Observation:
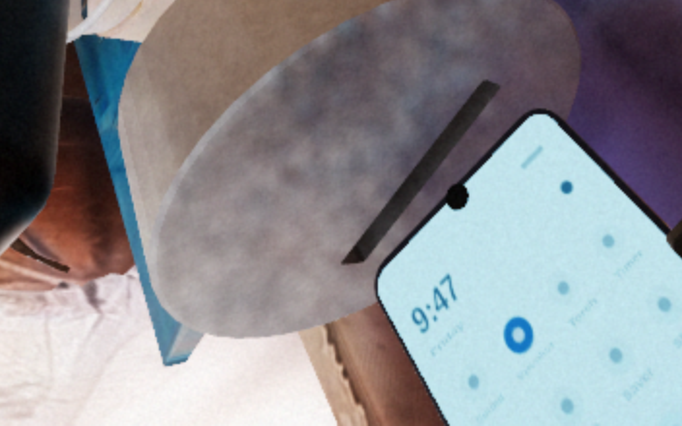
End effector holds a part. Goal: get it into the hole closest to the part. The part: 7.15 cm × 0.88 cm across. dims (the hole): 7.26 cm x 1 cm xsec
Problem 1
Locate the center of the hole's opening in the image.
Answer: (420, 175)
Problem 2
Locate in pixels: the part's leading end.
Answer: (457, 188)
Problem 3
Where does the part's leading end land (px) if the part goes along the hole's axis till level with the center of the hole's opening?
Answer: (435, 159)
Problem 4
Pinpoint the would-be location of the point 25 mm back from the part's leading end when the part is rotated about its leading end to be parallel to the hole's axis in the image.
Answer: (509, 258)
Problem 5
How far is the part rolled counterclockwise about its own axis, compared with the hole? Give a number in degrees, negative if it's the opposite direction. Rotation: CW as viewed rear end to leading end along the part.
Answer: -8
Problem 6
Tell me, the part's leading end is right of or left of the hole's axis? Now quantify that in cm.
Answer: 0.6 cm right
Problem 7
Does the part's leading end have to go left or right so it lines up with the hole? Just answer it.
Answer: left
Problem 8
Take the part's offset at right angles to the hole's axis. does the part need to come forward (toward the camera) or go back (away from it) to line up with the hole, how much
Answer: back, 2 mm
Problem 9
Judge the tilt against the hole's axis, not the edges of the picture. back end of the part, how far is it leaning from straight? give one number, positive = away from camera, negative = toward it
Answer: +4°
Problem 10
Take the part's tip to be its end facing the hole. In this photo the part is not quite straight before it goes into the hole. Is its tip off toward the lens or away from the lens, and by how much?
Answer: Toward the lens, 4°
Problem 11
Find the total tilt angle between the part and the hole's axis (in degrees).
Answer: 4
